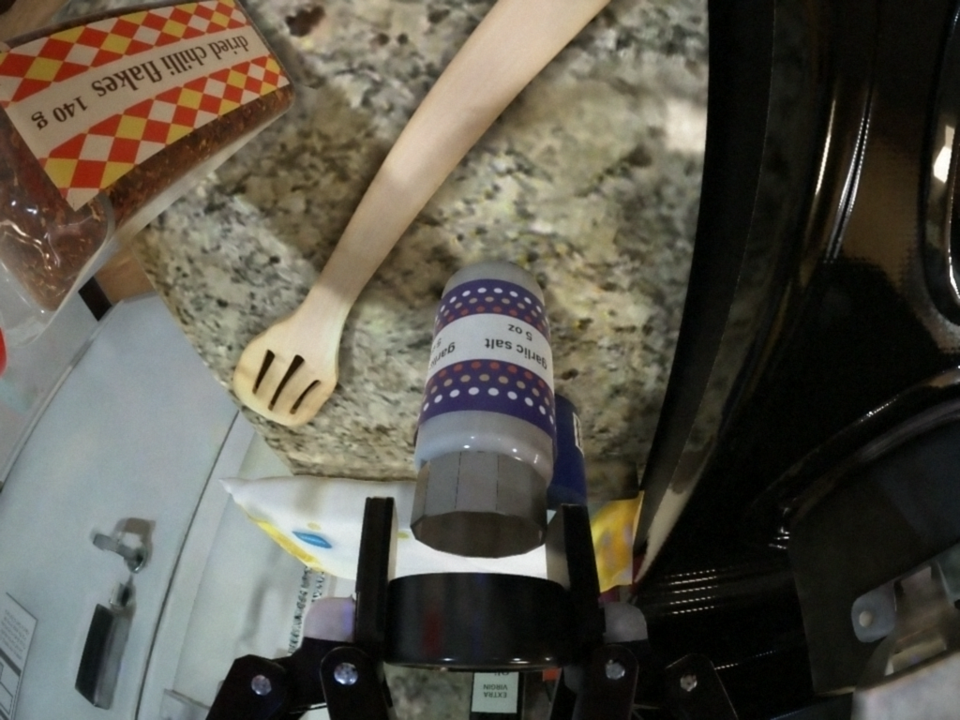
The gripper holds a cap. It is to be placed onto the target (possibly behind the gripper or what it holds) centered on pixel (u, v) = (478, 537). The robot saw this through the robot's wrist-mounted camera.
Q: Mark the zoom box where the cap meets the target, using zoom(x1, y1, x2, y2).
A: zoom(320, 390, 620, 690)
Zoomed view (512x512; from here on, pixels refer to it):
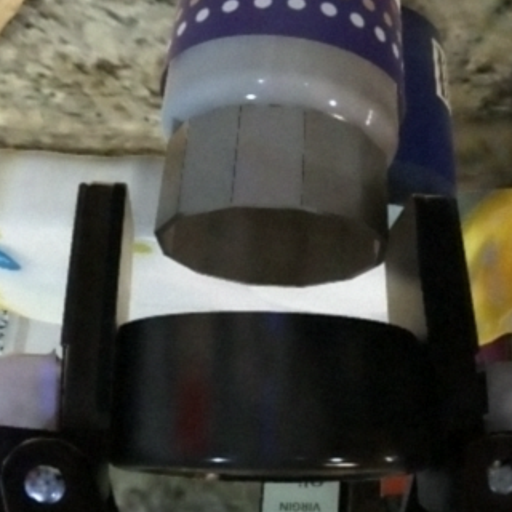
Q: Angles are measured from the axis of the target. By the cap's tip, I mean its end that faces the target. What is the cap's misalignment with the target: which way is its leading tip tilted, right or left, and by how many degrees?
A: Left, 5 degrees
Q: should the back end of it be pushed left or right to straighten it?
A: left
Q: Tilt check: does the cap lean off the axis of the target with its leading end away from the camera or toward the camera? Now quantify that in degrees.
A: Toward, 1 degree
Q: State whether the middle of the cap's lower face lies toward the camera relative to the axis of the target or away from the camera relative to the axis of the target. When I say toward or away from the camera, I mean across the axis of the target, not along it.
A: Toward
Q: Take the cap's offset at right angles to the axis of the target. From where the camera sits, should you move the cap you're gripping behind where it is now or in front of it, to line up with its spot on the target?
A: Behind
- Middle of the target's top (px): (270, 251)
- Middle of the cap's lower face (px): (263, 341)
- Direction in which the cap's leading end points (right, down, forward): [-0.02, -0.73, 0.68]
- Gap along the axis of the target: 17.7 mm
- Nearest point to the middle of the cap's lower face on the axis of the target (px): (264, 352)
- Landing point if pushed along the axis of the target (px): (270, 235)
